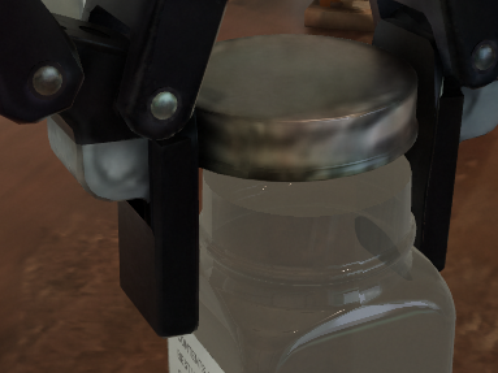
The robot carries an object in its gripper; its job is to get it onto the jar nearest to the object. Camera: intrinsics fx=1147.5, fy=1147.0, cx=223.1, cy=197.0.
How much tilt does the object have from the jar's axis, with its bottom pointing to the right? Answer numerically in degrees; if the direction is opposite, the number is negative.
-0.3
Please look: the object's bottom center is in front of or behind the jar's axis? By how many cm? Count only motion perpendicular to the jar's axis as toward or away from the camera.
Behind, 0.5 cm
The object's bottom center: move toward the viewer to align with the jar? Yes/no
Yes
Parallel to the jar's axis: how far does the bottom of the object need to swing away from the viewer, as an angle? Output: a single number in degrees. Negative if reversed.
0.1
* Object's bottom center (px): [288, 129]
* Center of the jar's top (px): [306, 167]
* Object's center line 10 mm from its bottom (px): [289, 75]
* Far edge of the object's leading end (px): [289, 84]
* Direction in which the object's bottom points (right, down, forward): [0.01, 0.90, 0.44]
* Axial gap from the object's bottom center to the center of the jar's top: 0.5 cm
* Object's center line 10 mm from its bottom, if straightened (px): [289, 75]
